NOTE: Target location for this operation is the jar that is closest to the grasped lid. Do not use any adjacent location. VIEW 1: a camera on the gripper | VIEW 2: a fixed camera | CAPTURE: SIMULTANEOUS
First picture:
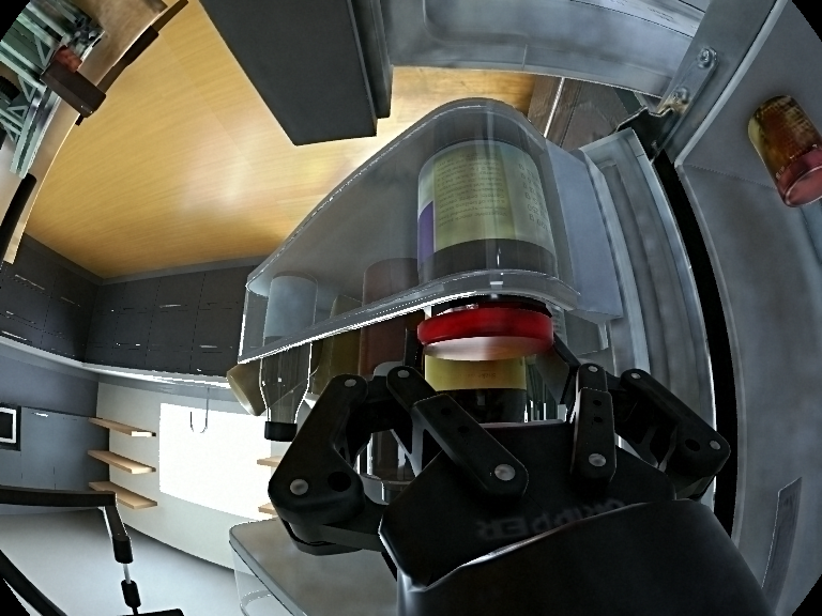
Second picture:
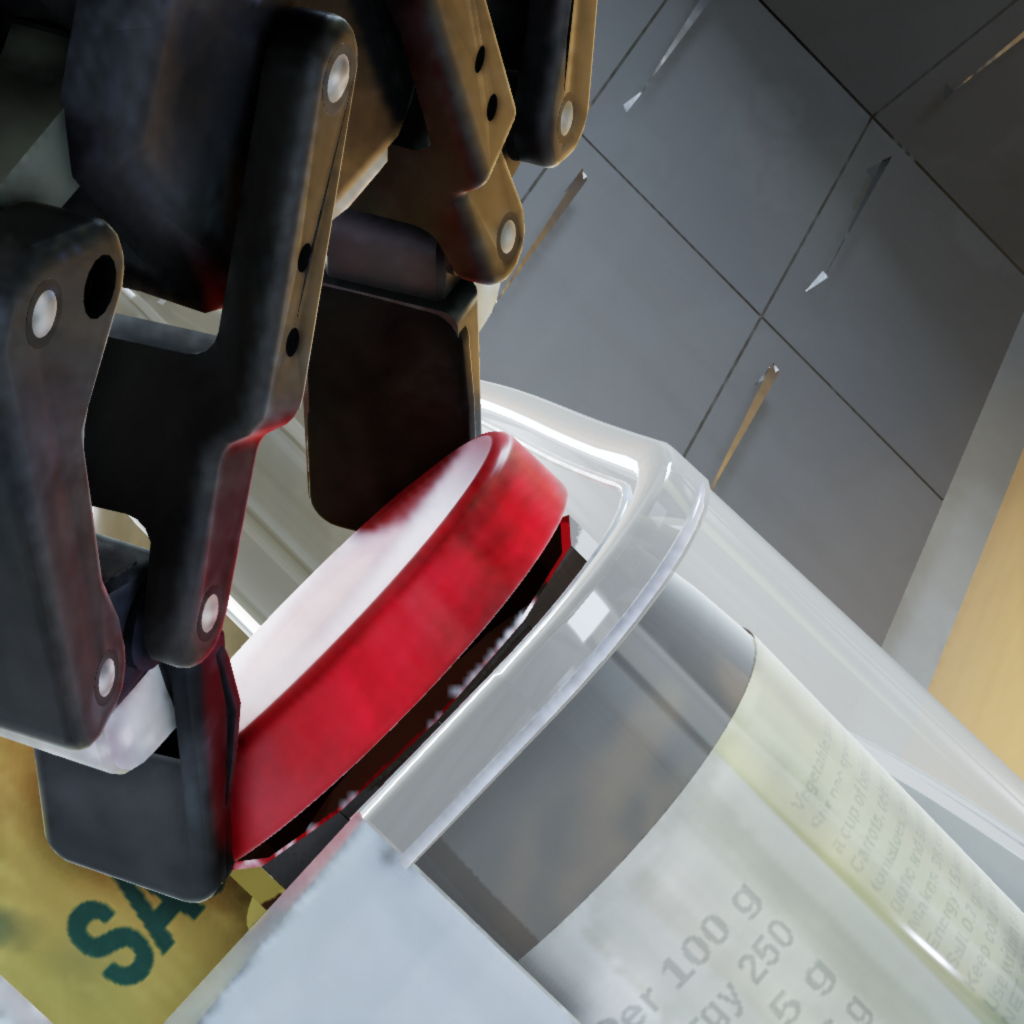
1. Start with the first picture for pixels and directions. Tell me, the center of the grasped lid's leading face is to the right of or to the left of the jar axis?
left
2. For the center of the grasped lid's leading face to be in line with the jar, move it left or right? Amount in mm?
right, 3 mm
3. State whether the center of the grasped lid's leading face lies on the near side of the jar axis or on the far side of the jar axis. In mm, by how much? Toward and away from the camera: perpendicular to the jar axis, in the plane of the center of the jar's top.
far side, 3 mm
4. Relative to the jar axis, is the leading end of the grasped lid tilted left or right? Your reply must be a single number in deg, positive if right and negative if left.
1
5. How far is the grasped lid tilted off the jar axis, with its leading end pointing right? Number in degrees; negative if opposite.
1
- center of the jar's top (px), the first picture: (491, 322)
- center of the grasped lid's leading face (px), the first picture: (485, 327)
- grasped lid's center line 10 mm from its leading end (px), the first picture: (485, 348)
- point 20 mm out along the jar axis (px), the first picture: (493, 365)
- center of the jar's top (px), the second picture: (396, 689)
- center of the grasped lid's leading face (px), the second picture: (376, 681)
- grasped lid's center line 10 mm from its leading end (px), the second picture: (316, 622)
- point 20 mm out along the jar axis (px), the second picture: (273, 572)
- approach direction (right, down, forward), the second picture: [0.71, 0.69, 0.16]
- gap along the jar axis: 2 mm
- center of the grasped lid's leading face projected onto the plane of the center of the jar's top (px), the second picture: (386, 690)
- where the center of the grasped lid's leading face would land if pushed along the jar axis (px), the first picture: (484, 324)
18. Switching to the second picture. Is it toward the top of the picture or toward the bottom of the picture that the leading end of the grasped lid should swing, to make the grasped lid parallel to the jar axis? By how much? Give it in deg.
up, 1°
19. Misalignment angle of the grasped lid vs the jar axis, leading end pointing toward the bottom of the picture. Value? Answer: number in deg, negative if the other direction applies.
1
